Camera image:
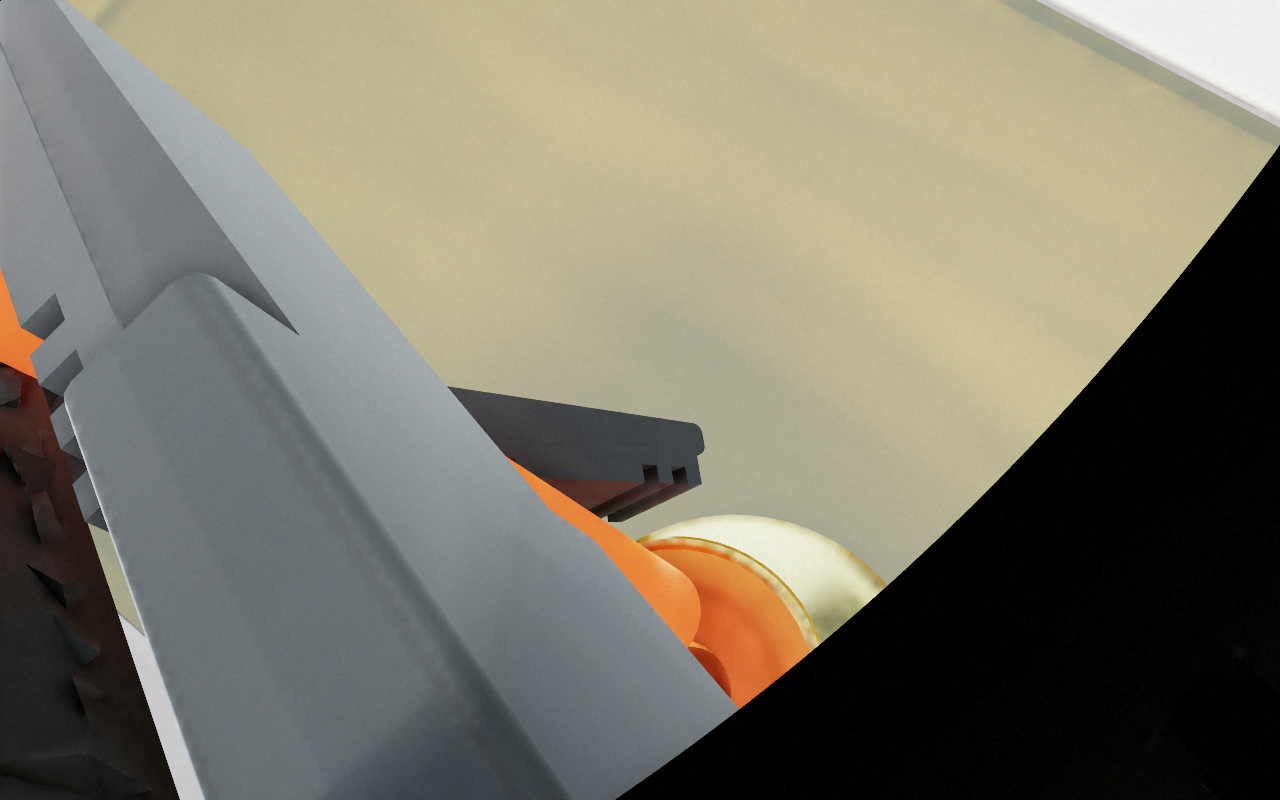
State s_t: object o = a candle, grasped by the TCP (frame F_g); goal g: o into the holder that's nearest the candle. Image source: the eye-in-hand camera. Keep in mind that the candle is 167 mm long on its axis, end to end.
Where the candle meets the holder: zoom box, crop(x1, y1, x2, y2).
crop(360, 160, 1000, 800)
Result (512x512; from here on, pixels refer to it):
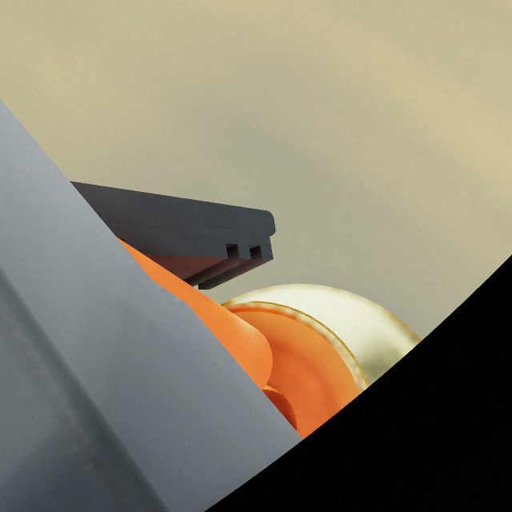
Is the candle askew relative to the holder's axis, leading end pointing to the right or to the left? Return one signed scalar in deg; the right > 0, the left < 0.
16
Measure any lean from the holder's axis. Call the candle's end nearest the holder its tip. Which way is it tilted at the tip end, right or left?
right
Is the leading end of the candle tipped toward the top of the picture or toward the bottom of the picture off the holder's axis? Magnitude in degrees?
down, 7 degrees
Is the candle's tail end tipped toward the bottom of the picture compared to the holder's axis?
no
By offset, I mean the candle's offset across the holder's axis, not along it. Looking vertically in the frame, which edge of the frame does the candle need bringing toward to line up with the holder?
The bottom edge
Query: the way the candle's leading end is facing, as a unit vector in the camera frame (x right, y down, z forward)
[0.43, 0.38, 0.82]
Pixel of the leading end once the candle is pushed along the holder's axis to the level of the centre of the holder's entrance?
(239,367)
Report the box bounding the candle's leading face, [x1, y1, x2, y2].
[200, 325, 275, 407]
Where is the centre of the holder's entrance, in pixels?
(248,424)
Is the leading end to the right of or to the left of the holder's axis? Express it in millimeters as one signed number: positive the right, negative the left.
-1.3
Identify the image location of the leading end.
(237,366)
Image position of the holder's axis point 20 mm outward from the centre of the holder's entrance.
(224,414)
